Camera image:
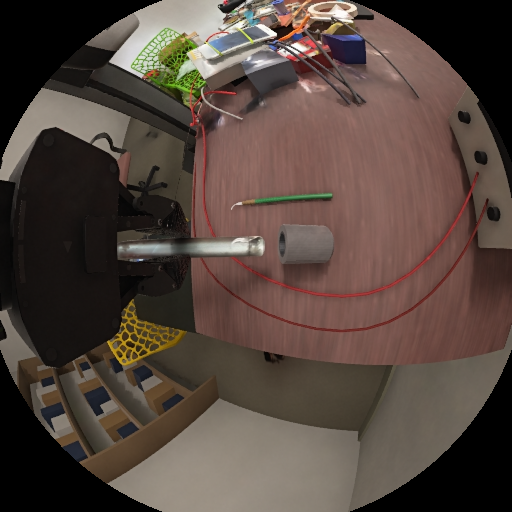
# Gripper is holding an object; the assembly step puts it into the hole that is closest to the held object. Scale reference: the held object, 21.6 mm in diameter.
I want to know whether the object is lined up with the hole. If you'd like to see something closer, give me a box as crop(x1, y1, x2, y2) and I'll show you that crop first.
crop(210, 190, 330, 310)
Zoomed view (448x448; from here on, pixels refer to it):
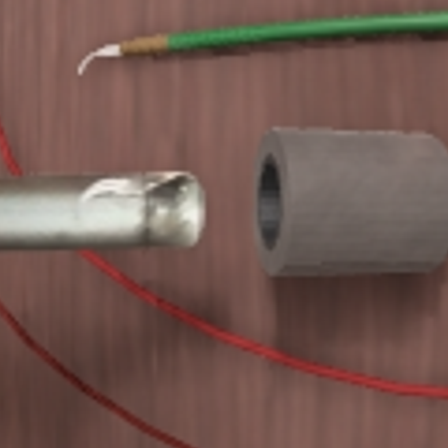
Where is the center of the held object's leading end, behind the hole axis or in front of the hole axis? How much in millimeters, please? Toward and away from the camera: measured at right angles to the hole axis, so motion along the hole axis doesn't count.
Hard to tell from this view: somewhere between 6.0 mm behind and 23.0 mm behind. A closer look or another angle would help.
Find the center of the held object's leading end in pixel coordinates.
(199, 210)
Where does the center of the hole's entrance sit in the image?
(269, 202)
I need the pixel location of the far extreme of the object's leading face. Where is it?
(193, 209)
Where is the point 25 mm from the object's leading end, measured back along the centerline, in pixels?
(113, 211)
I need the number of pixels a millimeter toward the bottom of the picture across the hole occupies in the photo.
3.6
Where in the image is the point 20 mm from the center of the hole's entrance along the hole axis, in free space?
(199, 202)
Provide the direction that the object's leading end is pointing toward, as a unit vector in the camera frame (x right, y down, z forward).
[0.99, -0.02, 0.14]
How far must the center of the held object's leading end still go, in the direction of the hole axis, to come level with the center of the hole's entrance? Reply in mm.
18.1 mm
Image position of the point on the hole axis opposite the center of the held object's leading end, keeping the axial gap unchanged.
(205, 202)
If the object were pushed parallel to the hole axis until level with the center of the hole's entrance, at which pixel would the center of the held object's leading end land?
(260, 209)
